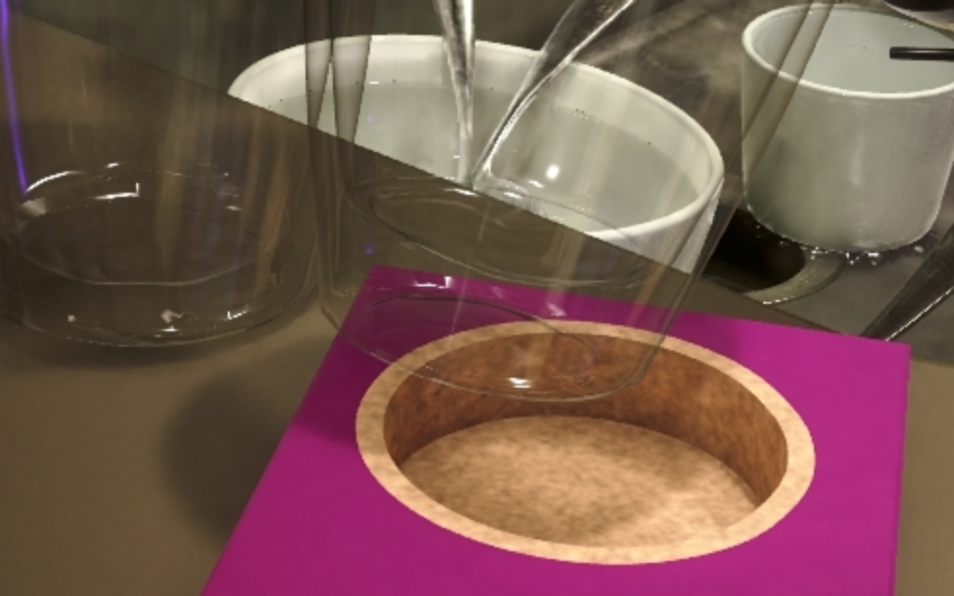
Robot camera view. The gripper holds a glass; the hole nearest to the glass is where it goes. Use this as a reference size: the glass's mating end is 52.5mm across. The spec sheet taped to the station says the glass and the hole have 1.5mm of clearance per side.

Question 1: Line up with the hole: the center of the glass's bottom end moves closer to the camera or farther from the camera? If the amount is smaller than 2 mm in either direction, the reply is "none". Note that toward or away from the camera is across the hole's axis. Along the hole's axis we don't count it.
Closer
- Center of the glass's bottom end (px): [478, 343]
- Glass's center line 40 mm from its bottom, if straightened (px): [497, 78]
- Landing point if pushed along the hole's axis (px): [476, 378]
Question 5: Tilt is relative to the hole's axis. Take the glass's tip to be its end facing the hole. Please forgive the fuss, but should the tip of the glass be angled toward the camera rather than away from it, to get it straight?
No
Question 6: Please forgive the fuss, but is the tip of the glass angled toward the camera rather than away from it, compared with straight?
Yes
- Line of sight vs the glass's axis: 71°
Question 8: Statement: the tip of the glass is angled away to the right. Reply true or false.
false
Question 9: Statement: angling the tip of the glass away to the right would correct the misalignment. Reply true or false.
true
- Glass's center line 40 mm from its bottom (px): [543, 69]
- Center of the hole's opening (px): [586, 432]
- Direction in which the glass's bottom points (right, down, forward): [-0.24, 0.91, 0.34]
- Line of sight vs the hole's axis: 59°
